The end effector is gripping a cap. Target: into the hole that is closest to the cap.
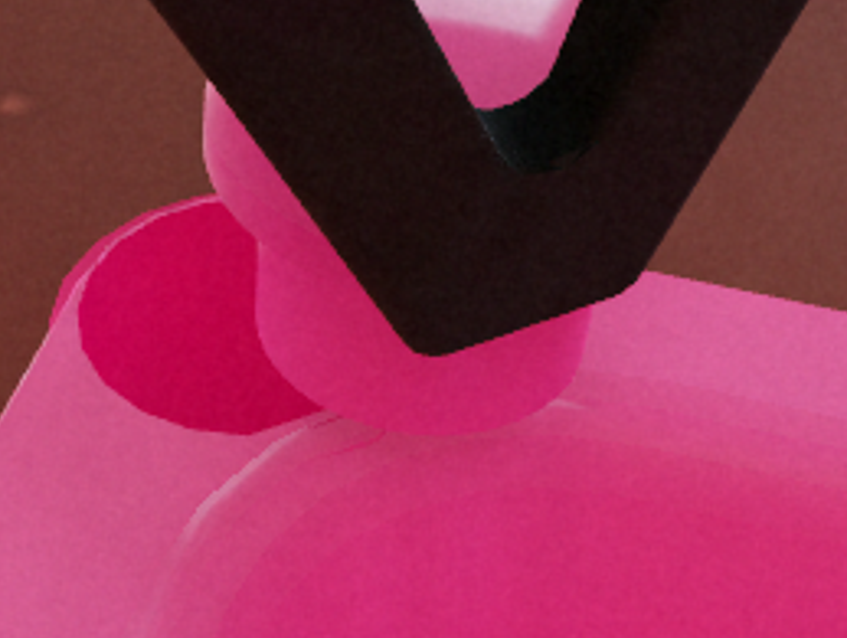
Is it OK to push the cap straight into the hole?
Not yet. Swing the cap's top 3.8° to the left and 2.0° nearer to the camera, pivoting on its lower end. Move the cap 11.5 mm to the left and 5.9 mm further from the camera. Then slide it straight in.
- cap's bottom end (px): (421, 320)
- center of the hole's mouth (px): (252, 311)
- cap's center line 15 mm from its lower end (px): (443, 139)
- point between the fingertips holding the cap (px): (418, 164)
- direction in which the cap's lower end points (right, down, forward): [-0.12, 0.71, 0.69]
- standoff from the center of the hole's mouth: 4.7 mm
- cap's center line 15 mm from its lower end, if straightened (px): (428, 143)
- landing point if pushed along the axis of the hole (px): (420, 371)
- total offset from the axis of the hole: 12.9 mm
